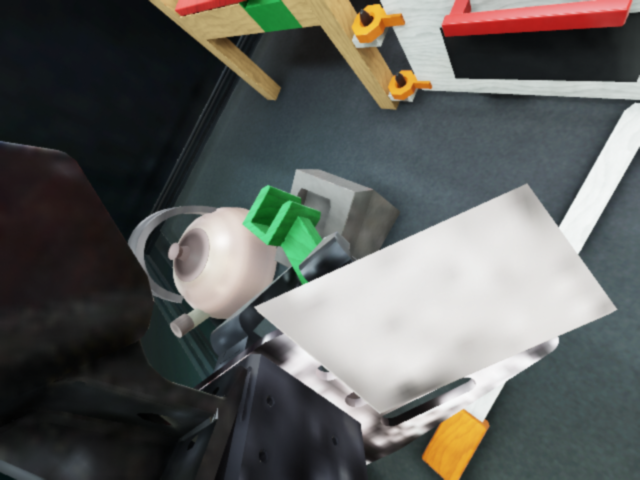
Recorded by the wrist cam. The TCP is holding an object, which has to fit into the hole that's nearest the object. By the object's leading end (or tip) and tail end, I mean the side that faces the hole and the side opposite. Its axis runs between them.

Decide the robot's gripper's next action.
Tilt the object's tail end 14° down in the image and 7° away from the camera, pivoting on its leading end. Turn it 10° counterclockwise, as seen from its tail end. Shift the object 3 mm up in the image. Then push it straight in.
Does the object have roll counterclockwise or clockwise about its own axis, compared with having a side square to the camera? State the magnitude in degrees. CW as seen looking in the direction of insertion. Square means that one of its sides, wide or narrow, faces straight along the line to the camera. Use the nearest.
Clockwise, 20°
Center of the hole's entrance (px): (309, 215)
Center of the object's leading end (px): (300, 222)
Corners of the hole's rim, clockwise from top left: (299, 186), (332, 200), (319, 244), (289, 229)
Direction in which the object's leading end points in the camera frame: [0.45, 0.08, 0.89]
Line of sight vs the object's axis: 31°
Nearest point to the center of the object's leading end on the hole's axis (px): (297, 218)
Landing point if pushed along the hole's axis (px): (312, 219)
